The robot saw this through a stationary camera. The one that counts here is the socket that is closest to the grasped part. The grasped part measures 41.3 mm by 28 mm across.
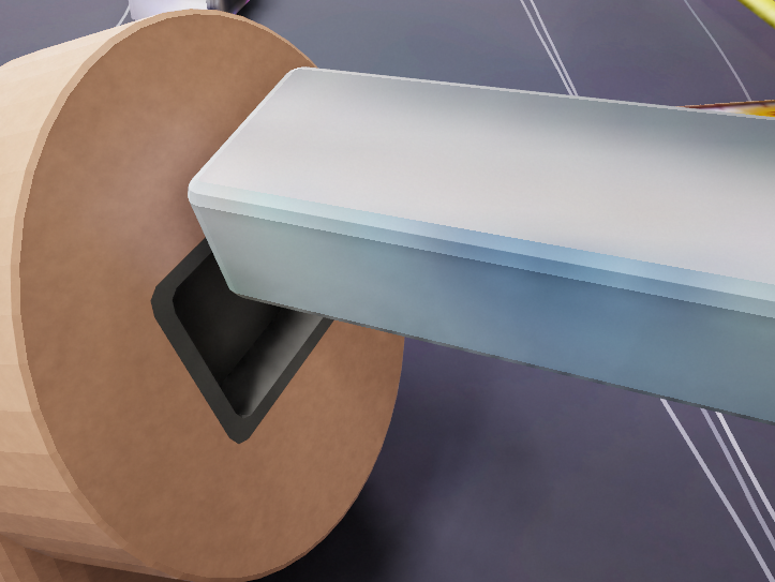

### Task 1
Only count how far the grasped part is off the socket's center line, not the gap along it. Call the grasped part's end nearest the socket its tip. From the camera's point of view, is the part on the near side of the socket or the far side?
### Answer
The near side.
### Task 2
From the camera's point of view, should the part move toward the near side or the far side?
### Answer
Toward the far side.
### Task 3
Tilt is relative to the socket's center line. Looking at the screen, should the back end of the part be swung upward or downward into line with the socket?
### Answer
upward
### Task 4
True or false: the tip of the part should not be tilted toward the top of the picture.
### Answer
True
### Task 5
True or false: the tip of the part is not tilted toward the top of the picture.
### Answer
False
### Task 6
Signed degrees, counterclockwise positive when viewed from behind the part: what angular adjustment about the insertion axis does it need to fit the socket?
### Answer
-9
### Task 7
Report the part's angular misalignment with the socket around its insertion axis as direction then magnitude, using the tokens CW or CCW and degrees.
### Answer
CCW 9
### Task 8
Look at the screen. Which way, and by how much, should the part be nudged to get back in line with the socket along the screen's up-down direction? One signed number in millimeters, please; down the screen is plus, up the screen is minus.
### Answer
+24.3 mm
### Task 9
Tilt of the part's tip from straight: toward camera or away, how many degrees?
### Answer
Toward, 5°
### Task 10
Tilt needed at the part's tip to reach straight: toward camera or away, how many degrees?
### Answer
Away, 5°
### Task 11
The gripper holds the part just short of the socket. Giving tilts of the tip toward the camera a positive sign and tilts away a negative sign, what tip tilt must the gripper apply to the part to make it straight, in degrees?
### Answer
-5°
